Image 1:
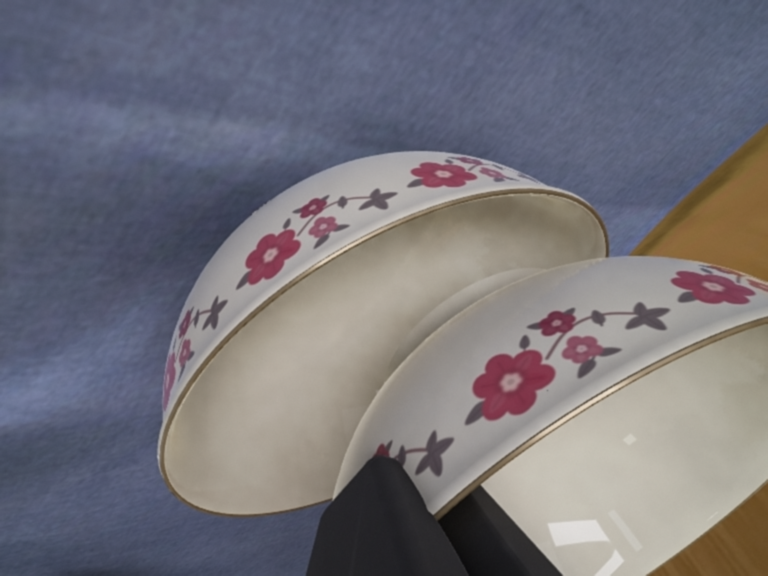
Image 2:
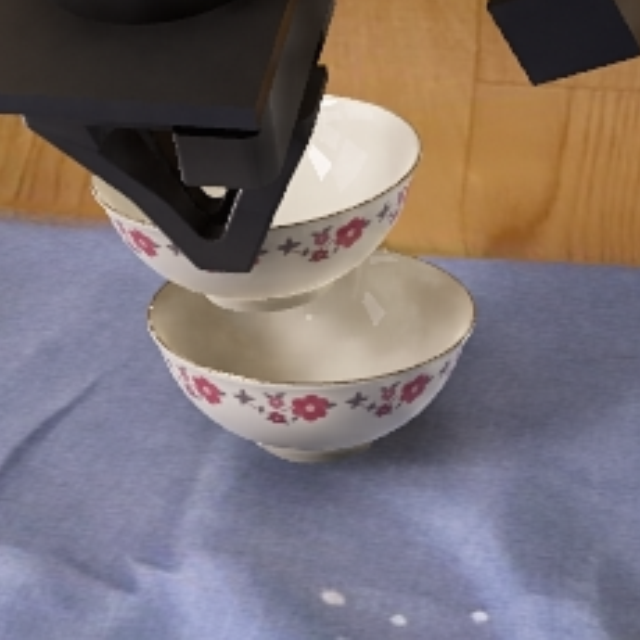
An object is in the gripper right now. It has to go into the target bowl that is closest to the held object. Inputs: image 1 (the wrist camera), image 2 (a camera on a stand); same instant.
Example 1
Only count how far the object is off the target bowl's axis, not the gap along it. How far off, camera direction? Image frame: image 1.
2.4 mm too close to the camera.
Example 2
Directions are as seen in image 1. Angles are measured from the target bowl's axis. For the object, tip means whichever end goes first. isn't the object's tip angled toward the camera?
no
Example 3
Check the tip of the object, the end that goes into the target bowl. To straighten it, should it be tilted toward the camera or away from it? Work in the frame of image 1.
Toward the camera
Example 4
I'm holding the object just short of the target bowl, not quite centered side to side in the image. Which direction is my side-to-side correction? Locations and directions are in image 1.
Leftward.
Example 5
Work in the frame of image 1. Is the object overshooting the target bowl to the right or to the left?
right
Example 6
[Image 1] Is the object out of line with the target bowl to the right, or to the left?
right
